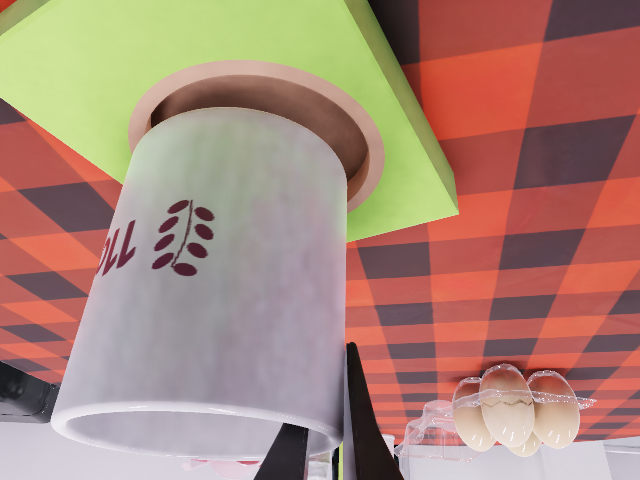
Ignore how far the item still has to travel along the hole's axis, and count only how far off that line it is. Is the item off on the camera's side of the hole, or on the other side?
the other side
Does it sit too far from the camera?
Yes.
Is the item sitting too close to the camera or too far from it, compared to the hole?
Too far
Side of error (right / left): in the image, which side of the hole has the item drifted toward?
Left
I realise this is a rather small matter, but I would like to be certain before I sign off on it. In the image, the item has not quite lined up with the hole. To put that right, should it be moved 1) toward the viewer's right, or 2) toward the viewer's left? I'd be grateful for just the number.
1
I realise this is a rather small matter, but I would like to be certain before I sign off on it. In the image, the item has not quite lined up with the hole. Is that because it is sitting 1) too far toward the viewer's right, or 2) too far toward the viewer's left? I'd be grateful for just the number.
2
